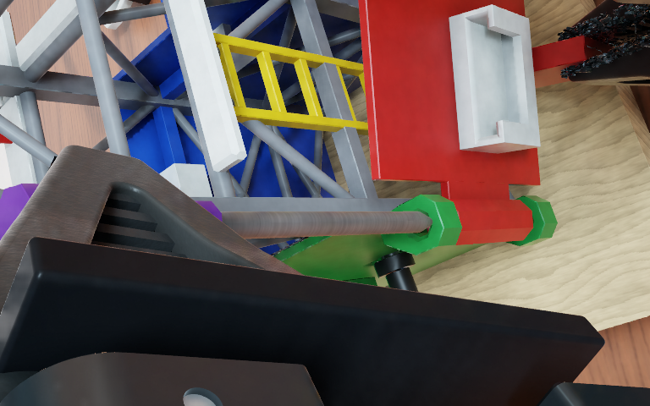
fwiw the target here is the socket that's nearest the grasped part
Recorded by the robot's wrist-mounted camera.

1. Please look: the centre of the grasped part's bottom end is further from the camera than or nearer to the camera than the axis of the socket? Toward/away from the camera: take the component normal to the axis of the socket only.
nearer

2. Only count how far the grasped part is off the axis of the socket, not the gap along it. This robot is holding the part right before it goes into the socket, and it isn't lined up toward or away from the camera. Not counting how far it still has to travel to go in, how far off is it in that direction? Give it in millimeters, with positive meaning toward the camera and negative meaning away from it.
+5 mm

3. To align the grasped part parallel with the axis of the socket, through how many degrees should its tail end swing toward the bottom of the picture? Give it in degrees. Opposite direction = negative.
0

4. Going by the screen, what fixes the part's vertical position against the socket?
Bring it lower

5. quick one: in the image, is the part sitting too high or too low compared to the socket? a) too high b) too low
a

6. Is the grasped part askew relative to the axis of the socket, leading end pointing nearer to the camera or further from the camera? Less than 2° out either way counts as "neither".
neither

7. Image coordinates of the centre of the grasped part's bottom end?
(429,221)

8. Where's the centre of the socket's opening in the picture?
(417,225)

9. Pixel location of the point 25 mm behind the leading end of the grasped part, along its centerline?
(374,222)

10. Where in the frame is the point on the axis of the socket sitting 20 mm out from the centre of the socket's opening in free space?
(375,226)

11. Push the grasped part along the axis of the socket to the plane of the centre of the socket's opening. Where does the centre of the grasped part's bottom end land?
(431,221)
